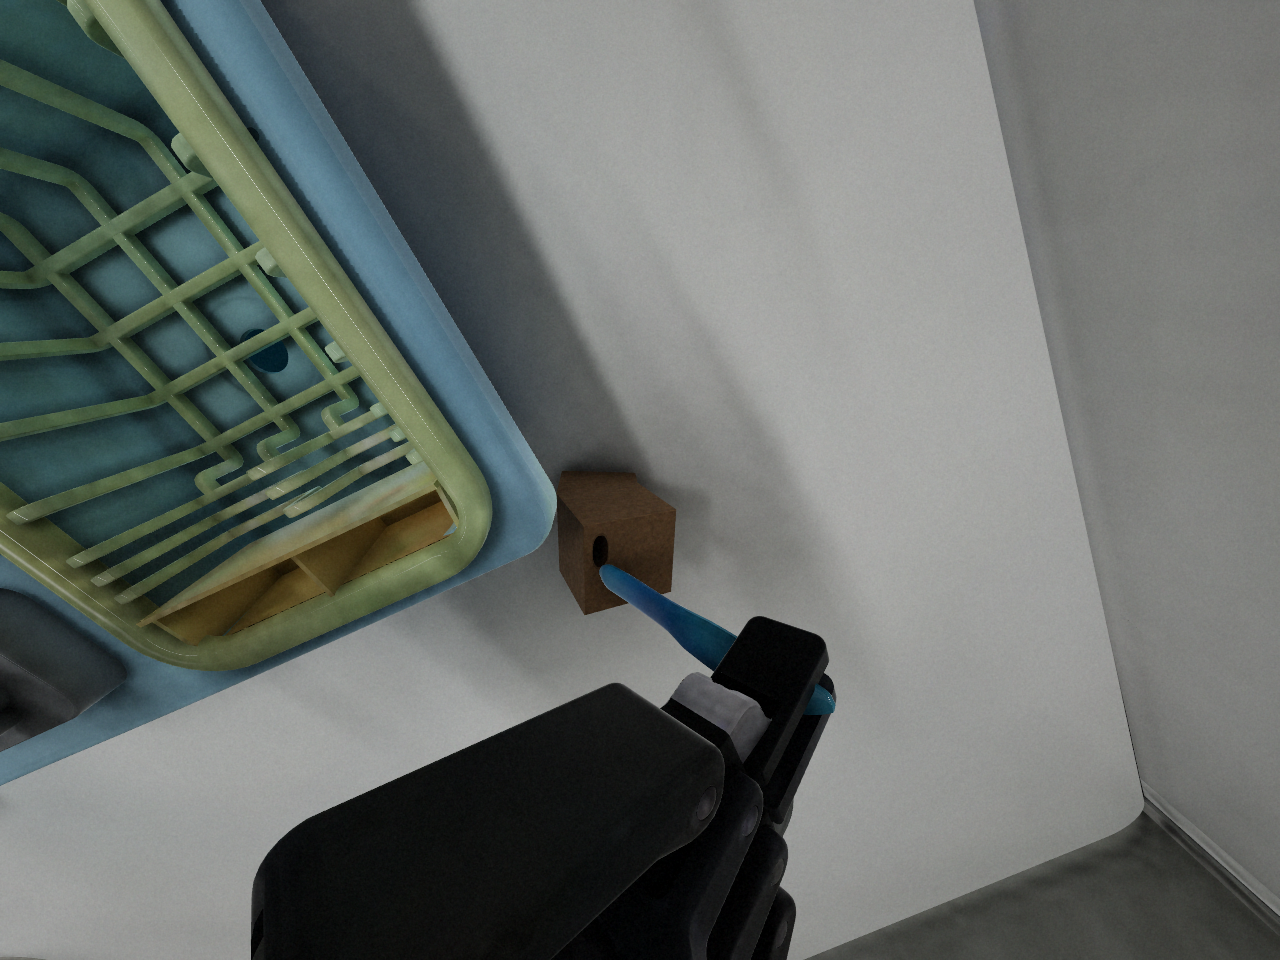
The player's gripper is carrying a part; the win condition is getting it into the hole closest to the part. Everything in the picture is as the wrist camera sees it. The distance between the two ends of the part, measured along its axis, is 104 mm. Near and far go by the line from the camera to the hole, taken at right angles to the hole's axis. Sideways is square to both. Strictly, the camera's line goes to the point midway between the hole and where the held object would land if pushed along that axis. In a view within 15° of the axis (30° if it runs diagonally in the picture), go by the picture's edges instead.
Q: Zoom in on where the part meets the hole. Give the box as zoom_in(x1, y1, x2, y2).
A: zoom_in(560, 520, 700, 660)
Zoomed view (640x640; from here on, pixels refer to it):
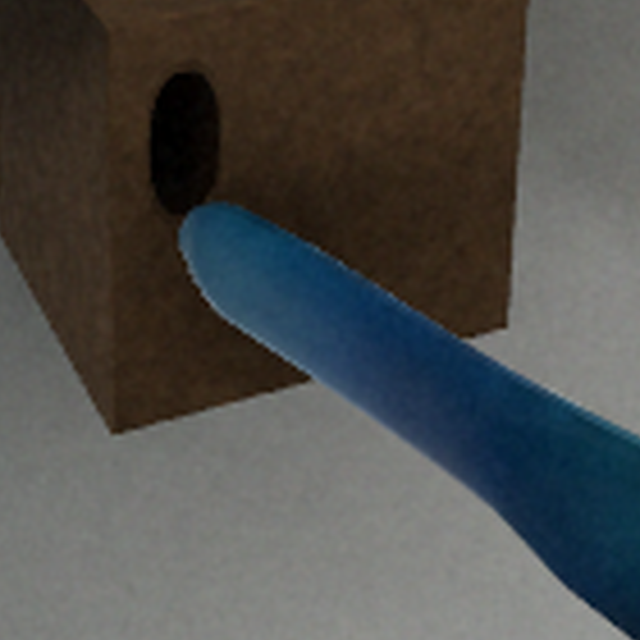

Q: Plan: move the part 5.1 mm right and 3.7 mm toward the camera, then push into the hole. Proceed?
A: Not yet. Swing the part's tail end 13° left, pivoting on its leading end. Then make that move, and guide it straight in.
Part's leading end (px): (188, 235)
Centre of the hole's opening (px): (184, 144)
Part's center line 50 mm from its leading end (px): (540, 462)
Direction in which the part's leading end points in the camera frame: [-0.61, -0.17, 0.78]

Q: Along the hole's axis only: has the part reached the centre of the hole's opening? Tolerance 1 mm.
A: No
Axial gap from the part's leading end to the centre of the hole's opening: 7.0 mm
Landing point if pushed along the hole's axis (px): (162, 201)
